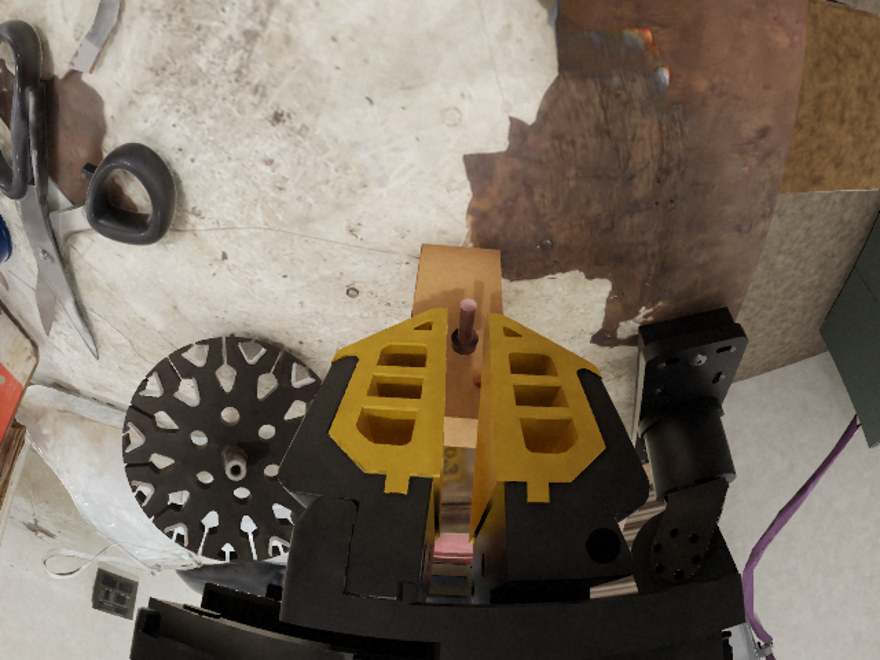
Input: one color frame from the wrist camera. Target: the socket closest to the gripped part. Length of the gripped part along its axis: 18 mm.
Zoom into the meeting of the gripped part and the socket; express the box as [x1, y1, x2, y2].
[410, 290, 580, 460]
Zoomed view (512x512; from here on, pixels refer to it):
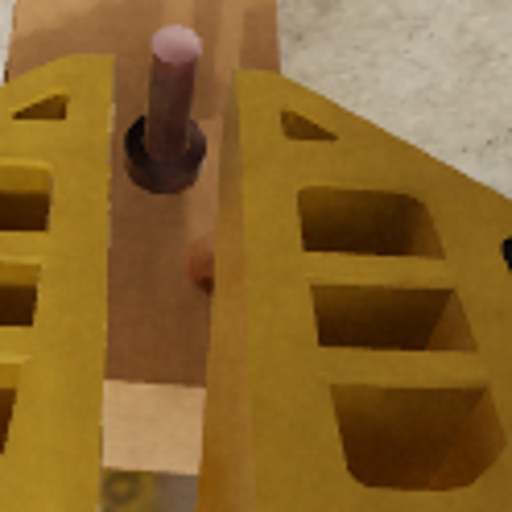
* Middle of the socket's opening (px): (222, 263)
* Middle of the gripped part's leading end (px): (164, 160)
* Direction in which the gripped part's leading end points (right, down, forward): [0.00, 0.60, 0.80]
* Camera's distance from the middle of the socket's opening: 15.2 cm
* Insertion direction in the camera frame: [-0.05, 0.62, 0.78]
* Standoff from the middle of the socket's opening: 26.7 mm
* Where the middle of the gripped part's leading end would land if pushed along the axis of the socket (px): (142, 293)
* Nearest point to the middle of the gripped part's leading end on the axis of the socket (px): (256, 129)

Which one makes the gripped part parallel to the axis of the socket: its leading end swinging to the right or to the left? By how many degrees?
Left, 2°

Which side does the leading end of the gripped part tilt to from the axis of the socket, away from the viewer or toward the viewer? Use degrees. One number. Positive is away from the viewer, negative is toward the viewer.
2

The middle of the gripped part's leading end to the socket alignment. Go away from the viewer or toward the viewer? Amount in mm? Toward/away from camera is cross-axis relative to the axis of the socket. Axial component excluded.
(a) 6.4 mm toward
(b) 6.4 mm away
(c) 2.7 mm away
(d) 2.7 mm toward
b

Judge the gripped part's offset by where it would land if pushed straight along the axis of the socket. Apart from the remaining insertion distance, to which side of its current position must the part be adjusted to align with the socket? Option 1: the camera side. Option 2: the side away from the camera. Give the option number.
2
